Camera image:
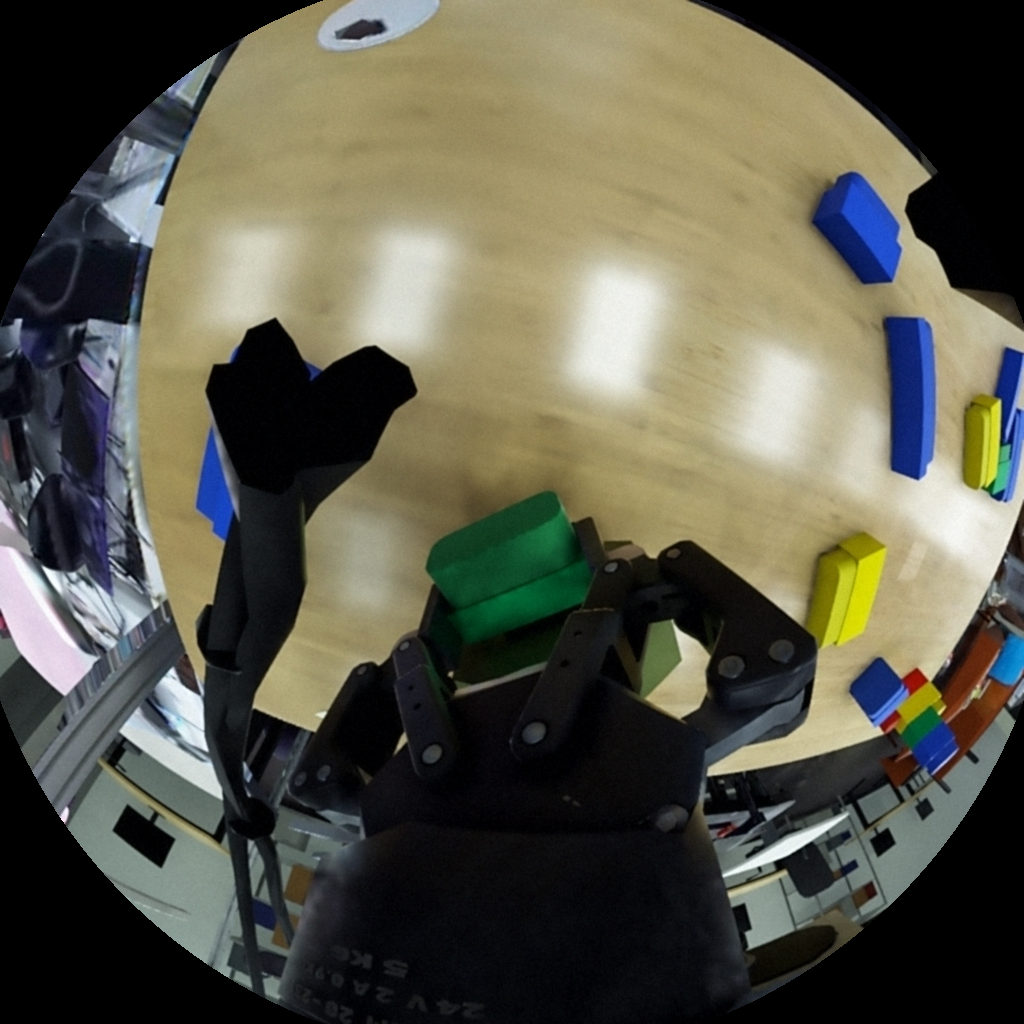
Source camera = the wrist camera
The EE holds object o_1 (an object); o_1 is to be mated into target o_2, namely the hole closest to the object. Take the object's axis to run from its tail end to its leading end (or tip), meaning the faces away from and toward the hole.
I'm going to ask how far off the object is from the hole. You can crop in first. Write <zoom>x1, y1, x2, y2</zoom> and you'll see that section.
<zoom>400, 490, 660, 750</zoom>
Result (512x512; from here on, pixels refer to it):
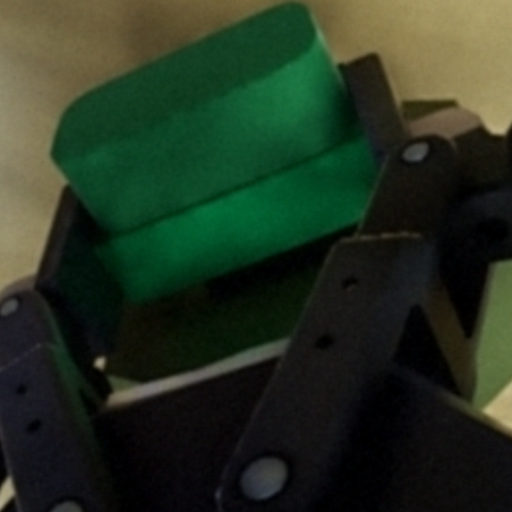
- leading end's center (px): [257, 213]
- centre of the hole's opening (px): [294, 229]
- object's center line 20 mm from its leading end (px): [218, 149]
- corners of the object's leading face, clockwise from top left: [140, 218], [372, 122], [403, 203], [132, 306]
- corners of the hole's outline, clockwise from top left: [175, 233], [409, 142], [440, 219], [165, 319]
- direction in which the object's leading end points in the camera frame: [0.44, 0.80, 0.40]
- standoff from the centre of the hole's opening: 8.7 mm
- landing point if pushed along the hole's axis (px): [272, 240]
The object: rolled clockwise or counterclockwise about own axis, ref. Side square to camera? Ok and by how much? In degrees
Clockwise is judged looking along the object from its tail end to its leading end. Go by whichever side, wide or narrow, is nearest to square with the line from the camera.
16 degrees clockwise
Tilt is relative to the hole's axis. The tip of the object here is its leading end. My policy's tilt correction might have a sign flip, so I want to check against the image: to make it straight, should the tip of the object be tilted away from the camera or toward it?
The tip should be tilted toward the camera.
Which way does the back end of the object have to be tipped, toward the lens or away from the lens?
Away from the lens
